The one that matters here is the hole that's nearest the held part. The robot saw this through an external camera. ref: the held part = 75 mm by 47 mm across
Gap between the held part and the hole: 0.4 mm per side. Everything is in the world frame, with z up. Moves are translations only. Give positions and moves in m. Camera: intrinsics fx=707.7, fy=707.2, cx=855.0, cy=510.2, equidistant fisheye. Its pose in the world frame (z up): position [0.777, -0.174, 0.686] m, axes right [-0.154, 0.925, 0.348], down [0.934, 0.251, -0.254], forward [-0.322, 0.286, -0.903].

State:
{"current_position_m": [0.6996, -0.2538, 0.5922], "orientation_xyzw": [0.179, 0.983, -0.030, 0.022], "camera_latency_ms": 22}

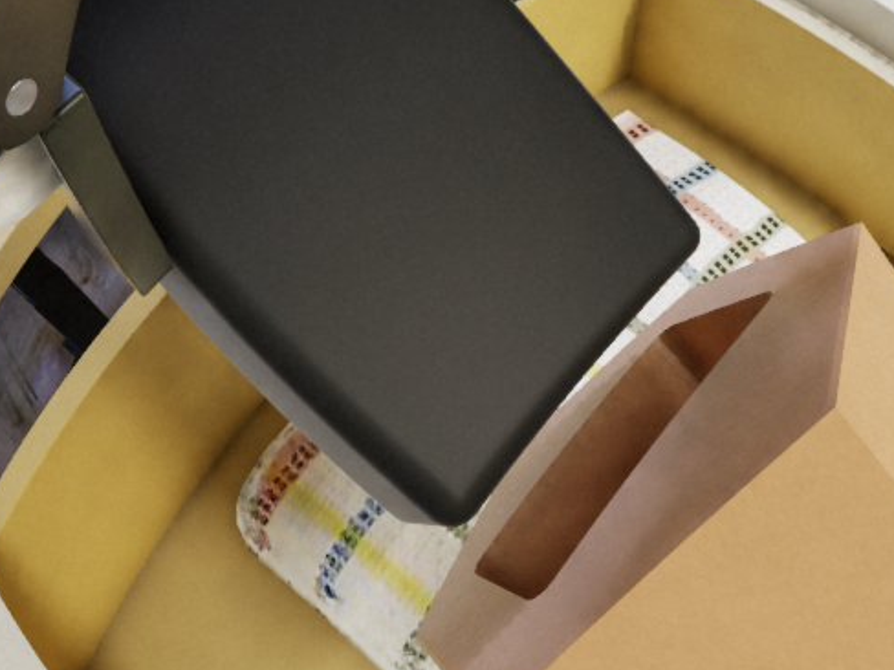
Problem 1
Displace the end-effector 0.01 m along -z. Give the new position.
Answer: [0.6996, -0.2538, 0.5822]
